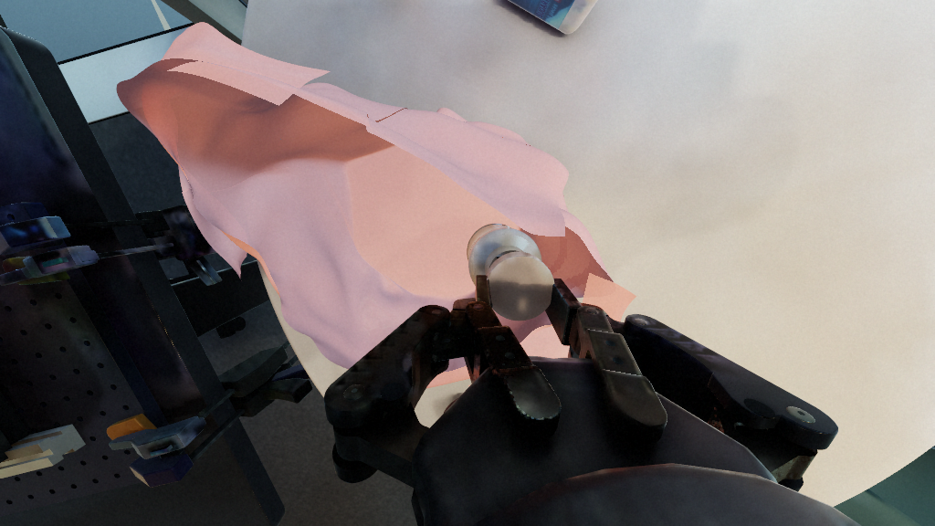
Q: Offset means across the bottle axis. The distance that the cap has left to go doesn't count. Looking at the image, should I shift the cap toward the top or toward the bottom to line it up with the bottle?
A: Shift it toward the top of the image.
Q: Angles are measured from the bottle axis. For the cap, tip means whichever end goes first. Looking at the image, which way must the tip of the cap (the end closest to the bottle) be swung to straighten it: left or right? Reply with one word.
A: left
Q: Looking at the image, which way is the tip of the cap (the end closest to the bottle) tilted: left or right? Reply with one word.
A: right
